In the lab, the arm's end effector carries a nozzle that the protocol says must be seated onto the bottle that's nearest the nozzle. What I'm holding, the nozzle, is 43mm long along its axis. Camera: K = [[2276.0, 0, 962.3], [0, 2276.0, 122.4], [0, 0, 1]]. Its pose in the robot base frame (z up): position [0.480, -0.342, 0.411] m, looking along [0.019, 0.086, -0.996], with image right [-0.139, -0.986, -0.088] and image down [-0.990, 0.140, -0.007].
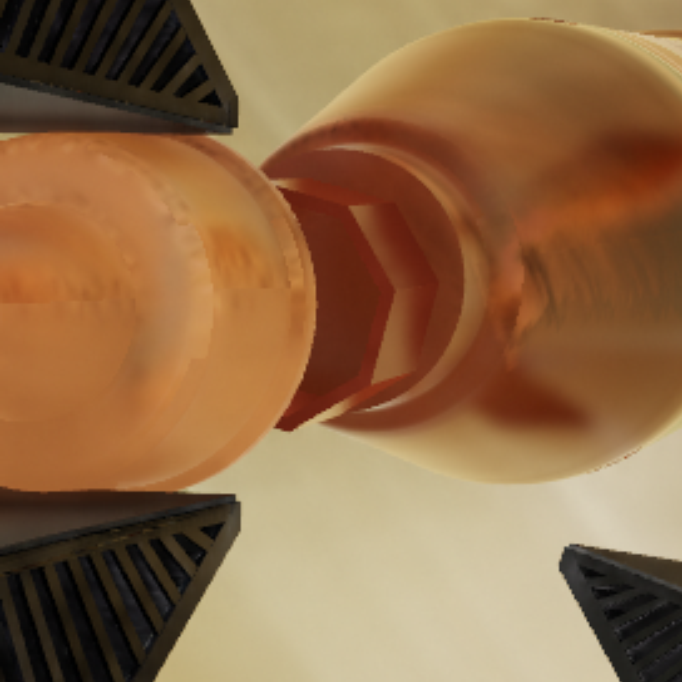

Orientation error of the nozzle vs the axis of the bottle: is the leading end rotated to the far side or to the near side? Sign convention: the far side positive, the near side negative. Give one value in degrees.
-1
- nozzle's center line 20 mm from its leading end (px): x=20, y=310
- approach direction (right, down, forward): [0.09, 0.01, 1.00]
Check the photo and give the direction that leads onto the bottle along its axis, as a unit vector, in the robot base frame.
[0.00, 0.00, -1.00]
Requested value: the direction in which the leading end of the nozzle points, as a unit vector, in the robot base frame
[-0.07, -0.02, -1.00]
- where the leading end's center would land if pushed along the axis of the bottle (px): x=270, y=287
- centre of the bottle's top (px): x=272, y=306
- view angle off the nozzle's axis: 26°
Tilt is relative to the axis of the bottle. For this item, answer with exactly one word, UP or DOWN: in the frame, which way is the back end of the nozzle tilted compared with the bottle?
UP
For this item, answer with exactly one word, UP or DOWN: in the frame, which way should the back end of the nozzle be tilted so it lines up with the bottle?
DOWN
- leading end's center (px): x=141, y=308
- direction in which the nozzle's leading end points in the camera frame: [0.12, 0.07, 0.99]
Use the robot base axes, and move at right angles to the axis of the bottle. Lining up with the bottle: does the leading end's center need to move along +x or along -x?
-x
